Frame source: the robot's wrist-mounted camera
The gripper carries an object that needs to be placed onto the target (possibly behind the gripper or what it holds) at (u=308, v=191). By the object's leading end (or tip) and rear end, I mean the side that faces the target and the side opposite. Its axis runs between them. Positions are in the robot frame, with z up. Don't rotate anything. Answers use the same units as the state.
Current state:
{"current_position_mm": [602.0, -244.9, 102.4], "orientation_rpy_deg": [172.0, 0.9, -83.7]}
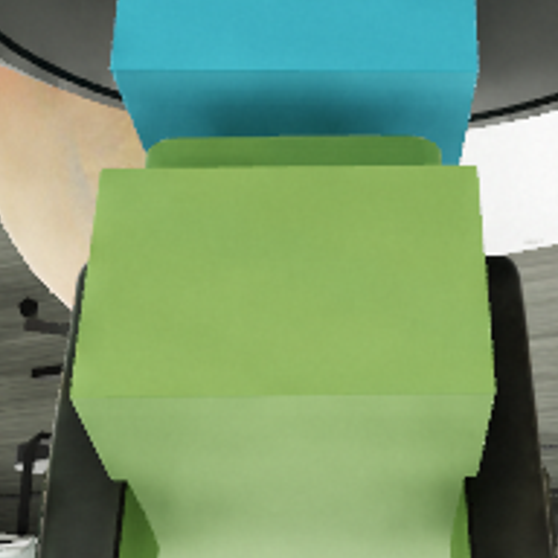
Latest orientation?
[172.0, 0.9, -83.7]
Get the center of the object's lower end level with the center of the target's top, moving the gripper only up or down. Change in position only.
[0.0, 0.0, -8.5]
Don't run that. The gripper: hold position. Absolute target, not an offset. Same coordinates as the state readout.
[602.0, -244.9, 102.4]
